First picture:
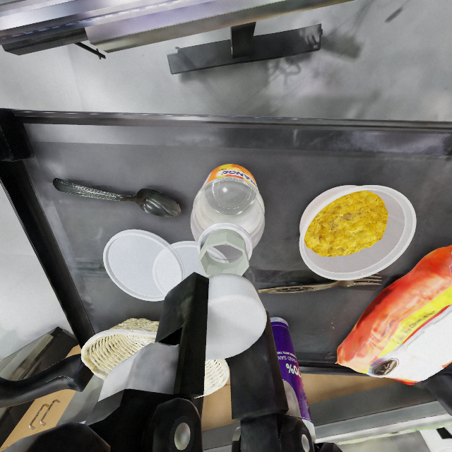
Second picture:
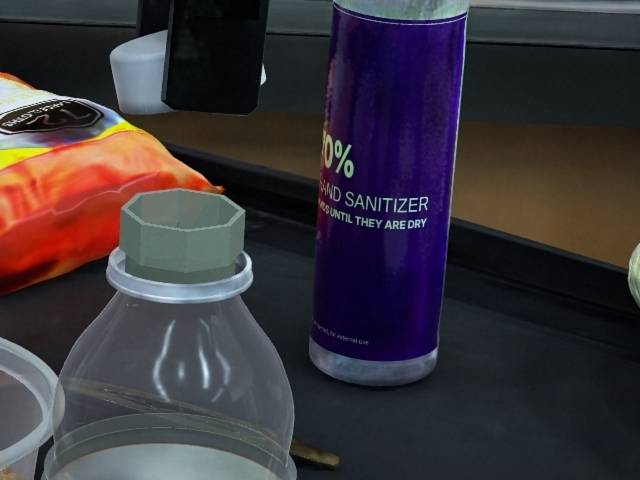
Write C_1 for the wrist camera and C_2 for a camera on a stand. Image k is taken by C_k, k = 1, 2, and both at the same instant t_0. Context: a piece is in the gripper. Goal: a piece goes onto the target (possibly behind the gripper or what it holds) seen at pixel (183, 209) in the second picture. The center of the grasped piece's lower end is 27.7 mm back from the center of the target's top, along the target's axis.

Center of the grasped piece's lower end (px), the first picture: (219, 304)
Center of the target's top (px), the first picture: (223, 263)
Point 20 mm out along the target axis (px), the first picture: (221, 289)
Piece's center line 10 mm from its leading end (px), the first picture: (225, 323)
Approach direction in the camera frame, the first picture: [0.04, -0.46, 0.89]
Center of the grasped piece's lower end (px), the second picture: (193, 94)
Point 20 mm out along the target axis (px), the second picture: (187, 128)
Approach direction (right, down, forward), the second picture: [-0.06, 0.93, 0.35]
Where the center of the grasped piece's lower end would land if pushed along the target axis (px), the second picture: (188, 207)
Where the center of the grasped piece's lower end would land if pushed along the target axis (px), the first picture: (223, 265)

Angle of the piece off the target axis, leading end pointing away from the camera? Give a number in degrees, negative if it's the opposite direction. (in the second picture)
-7

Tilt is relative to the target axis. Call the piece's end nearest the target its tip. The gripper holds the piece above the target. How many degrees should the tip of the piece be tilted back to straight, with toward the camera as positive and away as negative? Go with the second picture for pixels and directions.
-7°

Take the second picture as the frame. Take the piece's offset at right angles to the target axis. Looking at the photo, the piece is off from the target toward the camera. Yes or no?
No

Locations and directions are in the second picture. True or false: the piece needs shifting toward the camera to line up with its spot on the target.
True

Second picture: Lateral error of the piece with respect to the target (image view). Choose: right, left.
Right

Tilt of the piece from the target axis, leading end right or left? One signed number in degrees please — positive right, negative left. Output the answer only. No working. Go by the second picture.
15

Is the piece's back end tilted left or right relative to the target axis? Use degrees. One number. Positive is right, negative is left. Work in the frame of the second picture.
-15

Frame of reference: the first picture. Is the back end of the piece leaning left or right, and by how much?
Right, 16°
